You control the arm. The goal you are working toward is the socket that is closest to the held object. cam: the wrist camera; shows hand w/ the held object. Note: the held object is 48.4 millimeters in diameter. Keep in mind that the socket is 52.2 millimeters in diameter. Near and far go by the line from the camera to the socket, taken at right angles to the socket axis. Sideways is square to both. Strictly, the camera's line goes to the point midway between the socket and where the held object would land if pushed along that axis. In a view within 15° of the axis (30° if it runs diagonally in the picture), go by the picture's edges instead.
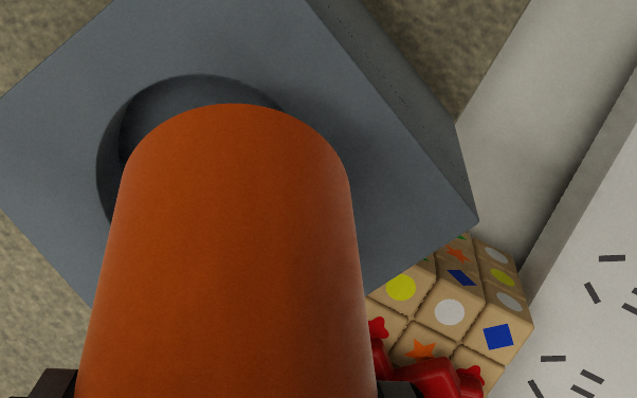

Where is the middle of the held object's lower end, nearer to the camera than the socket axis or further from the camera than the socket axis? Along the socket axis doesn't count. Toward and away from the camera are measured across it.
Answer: Nearer
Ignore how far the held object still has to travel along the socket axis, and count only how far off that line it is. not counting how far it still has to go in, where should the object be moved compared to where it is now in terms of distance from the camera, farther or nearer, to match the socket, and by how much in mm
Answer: farther, 8.6 mm
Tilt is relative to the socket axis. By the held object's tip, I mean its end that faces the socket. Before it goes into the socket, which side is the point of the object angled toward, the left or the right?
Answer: It's angled toward the left.
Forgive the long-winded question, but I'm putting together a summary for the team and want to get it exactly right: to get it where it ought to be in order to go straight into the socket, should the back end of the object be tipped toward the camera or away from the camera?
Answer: Toward
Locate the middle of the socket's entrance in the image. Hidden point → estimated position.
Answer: (204,183)
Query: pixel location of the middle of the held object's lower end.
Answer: (235,200)
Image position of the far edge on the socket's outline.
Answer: (163,273)
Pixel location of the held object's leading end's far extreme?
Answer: (193,279)
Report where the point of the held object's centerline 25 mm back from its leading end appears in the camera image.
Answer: (231,280)
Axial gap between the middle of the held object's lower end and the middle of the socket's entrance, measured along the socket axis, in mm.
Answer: 21.3 mm
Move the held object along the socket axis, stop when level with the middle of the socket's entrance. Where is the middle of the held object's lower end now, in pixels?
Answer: (248,165)
